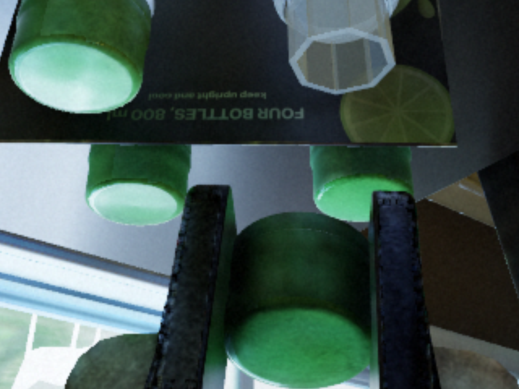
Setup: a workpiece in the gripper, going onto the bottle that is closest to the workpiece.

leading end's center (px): [302, 262]
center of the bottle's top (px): [342, 62]
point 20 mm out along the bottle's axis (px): [349, 150]
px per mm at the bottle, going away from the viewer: 3.2
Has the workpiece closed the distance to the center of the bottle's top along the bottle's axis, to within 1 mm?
no
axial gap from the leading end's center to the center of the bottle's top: 36.7 mm
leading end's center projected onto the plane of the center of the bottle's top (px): [296, 94]
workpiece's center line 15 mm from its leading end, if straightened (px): [305, 347]
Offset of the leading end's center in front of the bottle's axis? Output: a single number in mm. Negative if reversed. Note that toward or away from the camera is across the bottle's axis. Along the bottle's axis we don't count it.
-9.5
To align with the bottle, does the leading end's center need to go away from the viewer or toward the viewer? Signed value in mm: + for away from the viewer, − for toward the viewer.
-9.5
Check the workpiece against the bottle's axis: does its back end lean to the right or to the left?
left
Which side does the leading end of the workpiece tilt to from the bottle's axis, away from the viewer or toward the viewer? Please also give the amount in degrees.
away, 17°
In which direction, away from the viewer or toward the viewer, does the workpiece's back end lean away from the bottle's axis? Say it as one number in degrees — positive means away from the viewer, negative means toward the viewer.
-17
